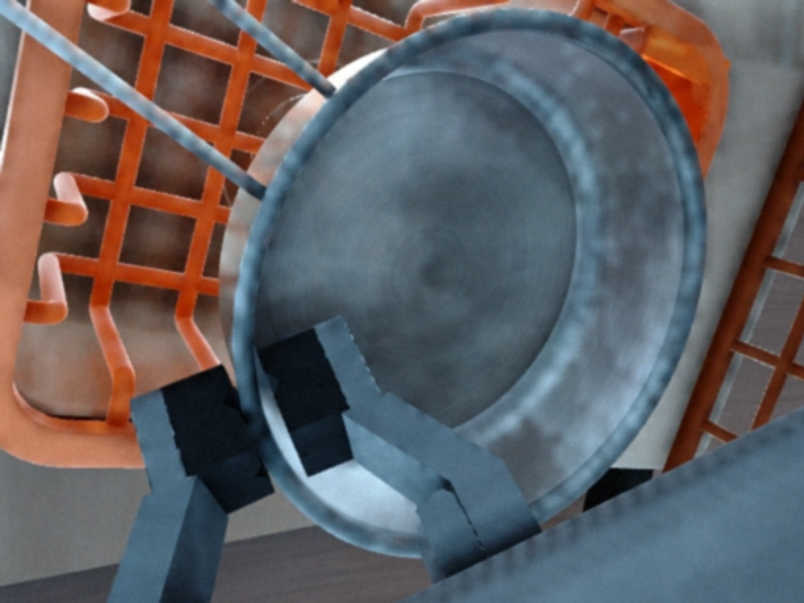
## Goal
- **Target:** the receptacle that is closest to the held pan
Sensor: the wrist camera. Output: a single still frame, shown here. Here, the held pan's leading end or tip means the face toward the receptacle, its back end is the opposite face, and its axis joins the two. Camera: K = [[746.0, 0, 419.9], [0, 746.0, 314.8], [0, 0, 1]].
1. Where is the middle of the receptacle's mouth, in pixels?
(435, 213)

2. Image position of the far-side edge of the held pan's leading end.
(565, 327)

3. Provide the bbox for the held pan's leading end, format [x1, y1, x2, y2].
[223, 49, 588, 458]

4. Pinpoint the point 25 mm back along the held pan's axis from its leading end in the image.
(497, 304)

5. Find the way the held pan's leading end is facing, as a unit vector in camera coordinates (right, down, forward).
[-0.49, -0.30, 0.82]

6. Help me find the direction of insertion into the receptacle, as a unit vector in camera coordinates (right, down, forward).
[-0.49, -0.31, 0.81]

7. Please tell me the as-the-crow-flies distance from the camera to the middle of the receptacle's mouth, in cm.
16.2 cm

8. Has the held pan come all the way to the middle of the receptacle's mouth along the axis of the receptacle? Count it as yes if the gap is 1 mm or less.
no

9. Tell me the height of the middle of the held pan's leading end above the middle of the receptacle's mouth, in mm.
8 mm

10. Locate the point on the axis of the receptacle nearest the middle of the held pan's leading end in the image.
(454, 220)

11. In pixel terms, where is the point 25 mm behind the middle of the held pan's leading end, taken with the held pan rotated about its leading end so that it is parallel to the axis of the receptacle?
(498, 305)

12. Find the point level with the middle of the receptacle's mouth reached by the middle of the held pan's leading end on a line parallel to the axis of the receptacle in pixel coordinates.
(410, 260)

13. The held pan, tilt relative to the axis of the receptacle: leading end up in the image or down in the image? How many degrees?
down, 1°

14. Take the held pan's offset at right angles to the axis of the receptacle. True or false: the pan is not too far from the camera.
True

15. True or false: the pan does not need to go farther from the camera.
False

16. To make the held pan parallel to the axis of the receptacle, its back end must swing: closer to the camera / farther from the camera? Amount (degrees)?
farther, 1°

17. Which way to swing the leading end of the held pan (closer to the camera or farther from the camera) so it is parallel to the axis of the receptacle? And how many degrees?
closer, 1°
